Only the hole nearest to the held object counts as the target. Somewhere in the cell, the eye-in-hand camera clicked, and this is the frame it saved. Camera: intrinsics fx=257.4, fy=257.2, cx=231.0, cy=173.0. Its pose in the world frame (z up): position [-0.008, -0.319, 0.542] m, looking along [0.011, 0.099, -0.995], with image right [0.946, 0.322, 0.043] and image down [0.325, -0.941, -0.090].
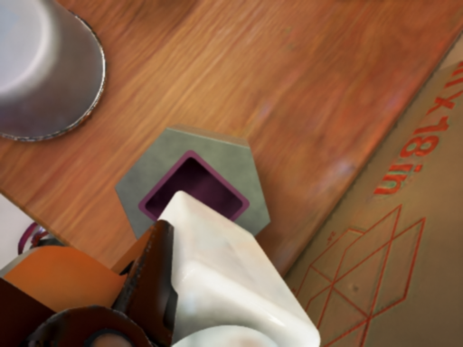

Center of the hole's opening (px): [193, 205]
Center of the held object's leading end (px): [192, 251]
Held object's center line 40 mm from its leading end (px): [203, 315]
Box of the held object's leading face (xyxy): [123, 187, 254, 312]
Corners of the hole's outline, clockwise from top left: [190, 155], [244, 203], [196, 250], [142, 206]
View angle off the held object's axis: 20°
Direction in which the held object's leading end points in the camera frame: [-0.21, -0.06, 0.98]
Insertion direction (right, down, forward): [-0.01, -0.26, 0.97]
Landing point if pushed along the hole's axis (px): [202, 210]
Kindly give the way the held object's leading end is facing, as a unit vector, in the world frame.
[-0.21, 0.08, -0.97]
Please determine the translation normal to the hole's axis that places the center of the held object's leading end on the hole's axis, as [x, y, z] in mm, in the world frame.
[-5.3, 1.3, 0.9]
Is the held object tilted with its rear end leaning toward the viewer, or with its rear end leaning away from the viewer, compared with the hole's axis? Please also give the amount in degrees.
Toward, 14°
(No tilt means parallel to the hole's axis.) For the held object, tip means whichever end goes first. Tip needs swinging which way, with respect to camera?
Toward the camera.
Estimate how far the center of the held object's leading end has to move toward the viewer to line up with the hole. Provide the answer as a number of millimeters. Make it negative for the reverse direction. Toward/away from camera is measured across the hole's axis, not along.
2
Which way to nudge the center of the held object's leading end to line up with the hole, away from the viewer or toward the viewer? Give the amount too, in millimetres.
Toward, 2 mm
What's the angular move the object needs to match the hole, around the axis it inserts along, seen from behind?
8 degrees clockwise
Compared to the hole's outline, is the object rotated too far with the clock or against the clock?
against
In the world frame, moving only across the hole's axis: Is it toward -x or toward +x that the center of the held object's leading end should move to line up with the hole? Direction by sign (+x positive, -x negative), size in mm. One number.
-5
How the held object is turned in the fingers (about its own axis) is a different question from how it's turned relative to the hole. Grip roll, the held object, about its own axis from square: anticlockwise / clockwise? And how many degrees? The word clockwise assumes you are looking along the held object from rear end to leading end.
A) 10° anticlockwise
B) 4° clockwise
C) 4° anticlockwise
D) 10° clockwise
A
